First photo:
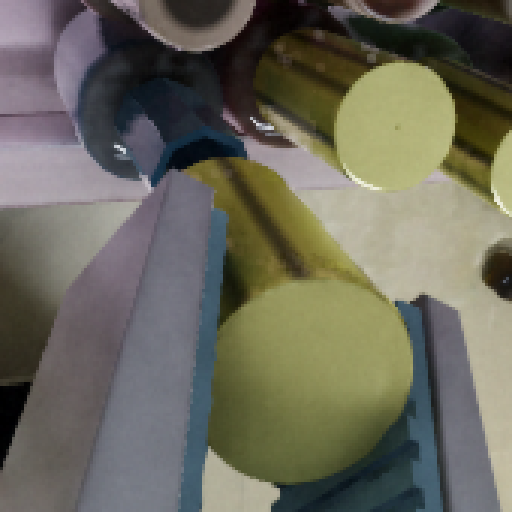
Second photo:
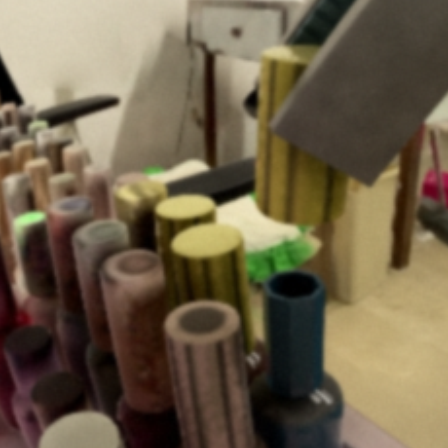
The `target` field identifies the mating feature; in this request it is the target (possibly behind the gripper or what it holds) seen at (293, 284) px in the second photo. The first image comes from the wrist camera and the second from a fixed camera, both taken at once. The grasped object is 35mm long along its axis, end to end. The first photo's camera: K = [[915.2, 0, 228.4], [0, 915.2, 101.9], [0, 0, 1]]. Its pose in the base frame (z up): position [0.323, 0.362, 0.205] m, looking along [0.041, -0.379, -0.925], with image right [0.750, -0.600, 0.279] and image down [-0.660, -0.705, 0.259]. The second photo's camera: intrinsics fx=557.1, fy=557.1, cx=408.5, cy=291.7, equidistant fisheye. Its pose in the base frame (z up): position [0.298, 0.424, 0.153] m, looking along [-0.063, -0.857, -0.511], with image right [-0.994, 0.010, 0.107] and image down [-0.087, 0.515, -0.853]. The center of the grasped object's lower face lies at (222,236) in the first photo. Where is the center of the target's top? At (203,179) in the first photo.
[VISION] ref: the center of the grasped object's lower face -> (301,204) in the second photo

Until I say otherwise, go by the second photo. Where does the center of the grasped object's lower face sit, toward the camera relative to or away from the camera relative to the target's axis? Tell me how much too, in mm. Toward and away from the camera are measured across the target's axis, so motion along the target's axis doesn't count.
toward, 3.4 mm
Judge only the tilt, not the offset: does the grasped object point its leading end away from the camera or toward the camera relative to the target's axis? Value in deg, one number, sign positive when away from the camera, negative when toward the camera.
4
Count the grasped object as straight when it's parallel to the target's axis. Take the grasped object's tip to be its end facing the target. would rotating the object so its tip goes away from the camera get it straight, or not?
no
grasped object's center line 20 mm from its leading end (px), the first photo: (263,308)
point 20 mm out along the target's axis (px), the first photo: (242,231)
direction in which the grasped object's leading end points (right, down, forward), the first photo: [-0.22, -0.24, 0.95]
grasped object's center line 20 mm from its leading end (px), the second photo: (306,121)
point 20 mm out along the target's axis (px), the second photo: (294,211)
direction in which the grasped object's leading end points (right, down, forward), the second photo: [-0.14, 0.82, 0.56]
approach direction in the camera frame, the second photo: [-0.11, 0.85, 0.51]
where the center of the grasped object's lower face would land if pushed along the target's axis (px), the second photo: (299,291)
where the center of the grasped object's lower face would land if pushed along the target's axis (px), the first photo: (179,174)
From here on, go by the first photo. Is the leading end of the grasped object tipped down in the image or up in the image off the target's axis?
down
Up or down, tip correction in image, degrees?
Up 2°
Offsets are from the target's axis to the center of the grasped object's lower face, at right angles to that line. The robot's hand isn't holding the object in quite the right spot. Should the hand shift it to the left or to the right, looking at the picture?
It should shift it to the right.
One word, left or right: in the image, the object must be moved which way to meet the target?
right
